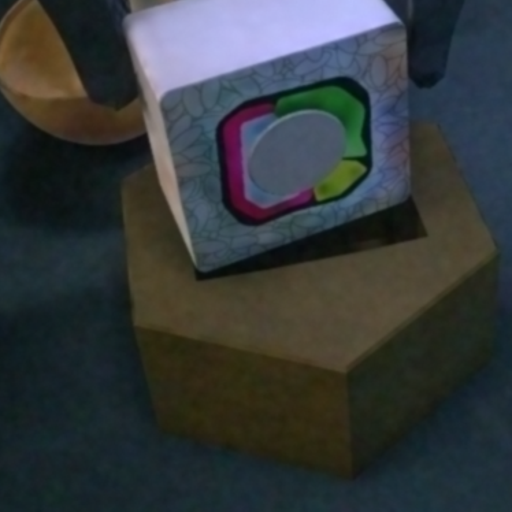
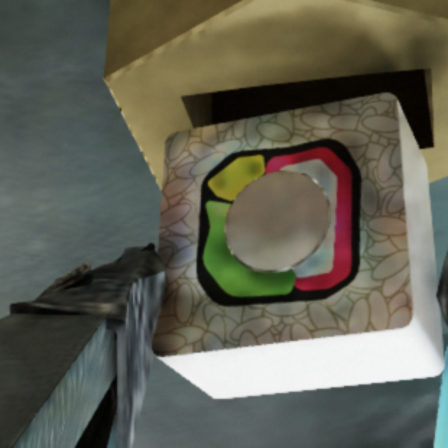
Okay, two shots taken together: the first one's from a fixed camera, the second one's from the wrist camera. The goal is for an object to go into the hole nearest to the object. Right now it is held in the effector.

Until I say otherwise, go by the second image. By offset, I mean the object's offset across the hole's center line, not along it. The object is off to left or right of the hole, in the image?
Left
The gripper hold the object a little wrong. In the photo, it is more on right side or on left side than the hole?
Left side
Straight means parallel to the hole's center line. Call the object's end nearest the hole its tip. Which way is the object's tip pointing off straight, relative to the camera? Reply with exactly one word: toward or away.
toward
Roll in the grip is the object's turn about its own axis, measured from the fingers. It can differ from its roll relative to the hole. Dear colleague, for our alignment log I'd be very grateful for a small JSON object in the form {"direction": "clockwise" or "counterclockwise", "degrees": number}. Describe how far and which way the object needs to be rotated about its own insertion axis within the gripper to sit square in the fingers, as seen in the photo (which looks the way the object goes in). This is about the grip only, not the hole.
{"direction": "clockwise", "degrees": 21}
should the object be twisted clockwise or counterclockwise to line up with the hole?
clockwise
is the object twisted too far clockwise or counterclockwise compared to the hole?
counterclockwise
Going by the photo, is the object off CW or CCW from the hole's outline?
It's off 10° CCW.
